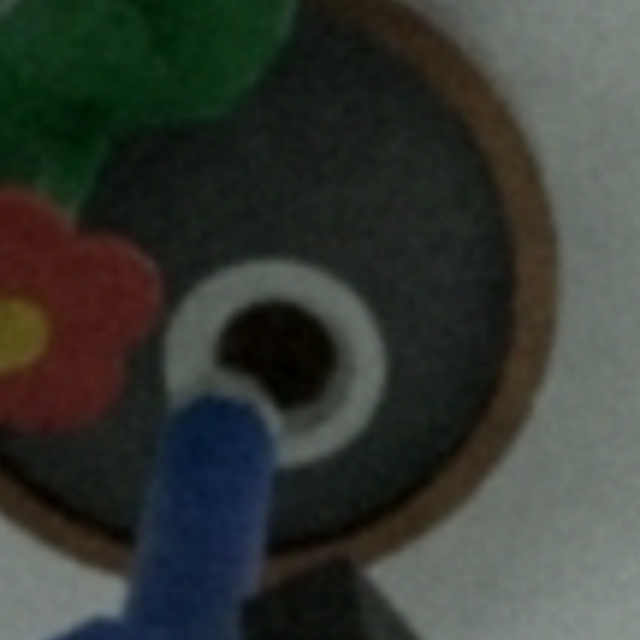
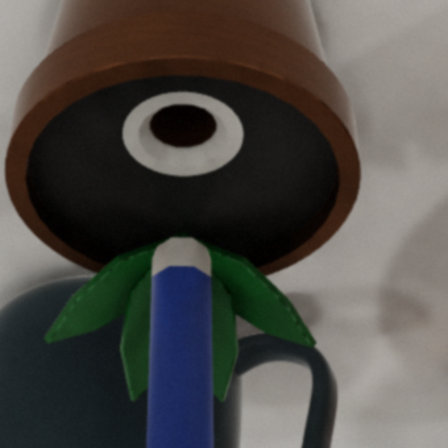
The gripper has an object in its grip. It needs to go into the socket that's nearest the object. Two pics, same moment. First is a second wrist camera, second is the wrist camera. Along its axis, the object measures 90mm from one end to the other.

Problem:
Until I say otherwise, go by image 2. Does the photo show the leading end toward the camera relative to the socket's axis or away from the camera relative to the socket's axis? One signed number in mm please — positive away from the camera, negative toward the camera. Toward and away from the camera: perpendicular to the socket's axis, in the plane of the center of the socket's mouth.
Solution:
5.0
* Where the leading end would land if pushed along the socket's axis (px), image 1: (246, 325)
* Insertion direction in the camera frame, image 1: [0.09, -0.41, 0.91]
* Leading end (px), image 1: (224, 412)
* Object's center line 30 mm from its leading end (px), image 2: (180, 402)
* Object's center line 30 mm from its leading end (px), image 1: (194, 574)
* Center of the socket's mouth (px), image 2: (182, 136)
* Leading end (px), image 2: (181, 252)
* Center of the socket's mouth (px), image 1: (273, 364)
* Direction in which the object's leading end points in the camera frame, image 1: [0.08, -0.45, 0.89]
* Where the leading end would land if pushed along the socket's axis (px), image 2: (183, 154)
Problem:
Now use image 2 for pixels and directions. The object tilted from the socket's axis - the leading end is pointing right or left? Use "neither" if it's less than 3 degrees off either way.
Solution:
neither
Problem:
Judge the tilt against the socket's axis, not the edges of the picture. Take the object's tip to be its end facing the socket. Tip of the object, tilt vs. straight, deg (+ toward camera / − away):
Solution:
-2.9°
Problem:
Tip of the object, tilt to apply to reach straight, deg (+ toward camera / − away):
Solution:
2.9°
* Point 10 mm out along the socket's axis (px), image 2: (181, 178)
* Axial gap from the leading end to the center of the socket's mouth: 22.4 mm
